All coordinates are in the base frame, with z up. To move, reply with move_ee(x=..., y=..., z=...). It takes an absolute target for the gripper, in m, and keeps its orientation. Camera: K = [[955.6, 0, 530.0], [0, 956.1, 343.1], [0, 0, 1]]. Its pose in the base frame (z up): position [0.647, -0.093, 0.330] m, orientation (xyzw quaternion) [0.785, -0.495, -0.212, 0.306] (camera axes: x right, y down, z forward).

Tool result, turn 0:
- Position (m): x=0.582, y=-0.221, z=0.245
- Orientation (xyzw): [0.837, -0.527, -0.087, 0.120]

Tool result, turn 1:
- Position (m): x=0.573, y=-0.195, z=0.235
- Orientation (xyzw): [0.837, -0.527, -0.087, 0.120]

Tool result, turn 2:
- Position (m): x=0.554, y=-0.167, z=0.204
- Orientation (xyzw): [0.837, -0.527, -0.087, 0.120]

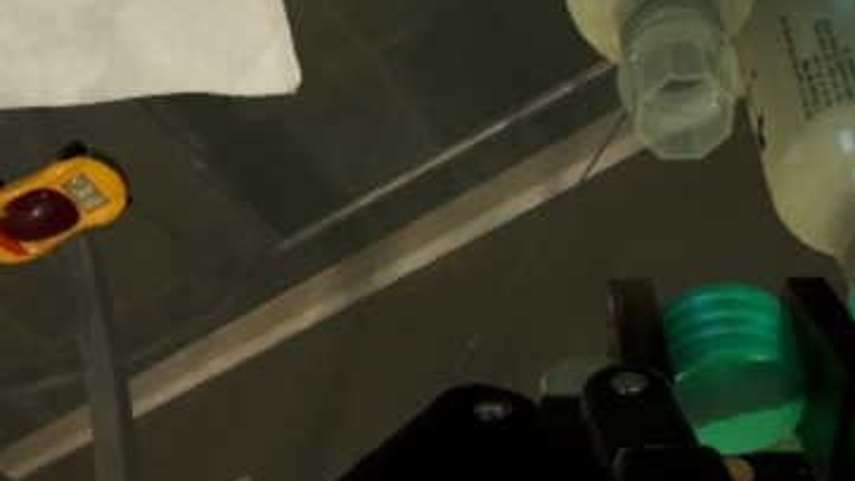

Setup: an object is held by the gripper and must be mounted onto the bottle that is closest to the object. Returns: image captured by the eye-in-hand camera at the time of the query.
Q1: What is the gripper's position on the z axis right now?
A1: 0.204
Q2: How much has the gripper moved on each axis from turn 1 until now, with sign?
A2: x=-0.019, y=0.028, z=-0.031
